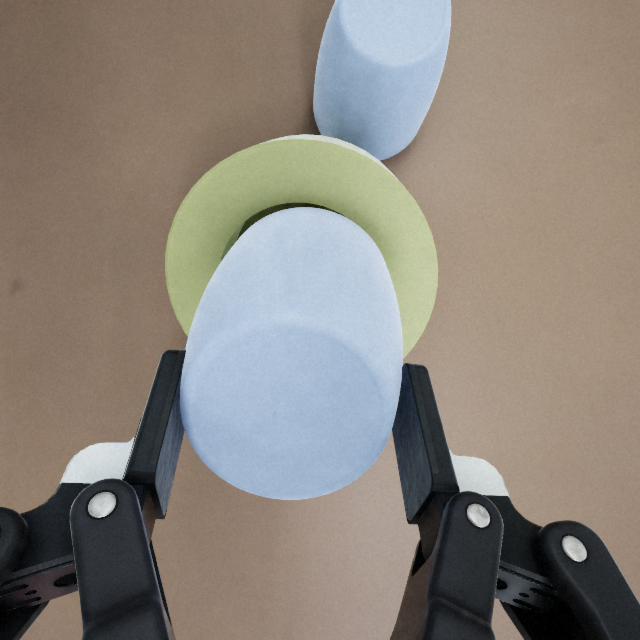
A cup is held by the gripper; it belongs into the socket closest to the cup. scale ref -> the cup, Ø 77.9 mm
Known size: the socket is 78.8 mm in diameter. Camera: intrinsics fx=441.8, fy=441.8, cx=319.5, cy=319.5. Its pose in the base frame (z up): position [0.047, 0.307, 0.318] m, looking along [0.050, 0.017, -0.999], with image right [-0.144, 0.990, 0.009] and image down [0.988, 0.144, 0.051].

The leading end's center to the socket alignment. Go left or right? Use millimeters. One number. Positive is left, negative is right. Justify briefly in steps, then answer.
Leading end at (305, 292), socket at (300, 286)
Gap along the axis ≈ 7.0 mm
Pushed straight in, it lands at (307, 287)
Its miss has a component of 7.0 px right
Scale that way ≈ 2.08 px/mm
Offset = 7.0 / 2.08 = 3.4 mm
=> 3.4

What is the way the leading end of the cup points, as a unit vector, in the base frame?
[-0.30, -0.02, -0.95]

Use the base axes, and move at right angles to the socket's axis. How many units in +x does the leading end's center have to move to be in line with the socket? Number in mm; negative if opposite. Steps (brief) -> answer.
Move right ≈ -3.4 mm, along [0.08, 1.00, -0.03]
Move away from the camera ≈ 0.1 mm, along [0.92, -0.09, -0.37]
x: -3.4 × 0.08 + 0.1 × 0.92 = -0.2 mm
=> -0.2

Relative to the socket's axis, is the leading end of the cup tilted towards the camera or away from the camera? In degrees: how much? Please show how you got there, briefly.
Leading end at (305, 292)
50 mm back along its center line: (299, 332)
If it were straight, that would be at (295, 342)
The difference has a component of 9.7 px towards the camera
At about 2.45 px/mm, that's 9.7 / 2.45 = 4.0 mm
Its rear end leans asin(4.0 / 50) = 5° that way, so its leading end points away from the camera
=> Away, 5°

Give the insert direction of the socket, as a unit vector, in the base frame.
[-0.37, 0.00, -0.93]

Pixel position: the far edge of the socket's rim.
(284, 355)

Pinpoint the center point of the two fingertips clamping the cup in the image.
(295, 364)

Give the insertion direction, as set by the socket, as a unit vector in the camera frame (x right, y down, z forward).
[0.05, -0.42, 0.91]

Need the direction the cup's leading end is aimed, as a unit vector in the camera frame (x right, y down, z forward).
[0.02, -0.35, 0.94]
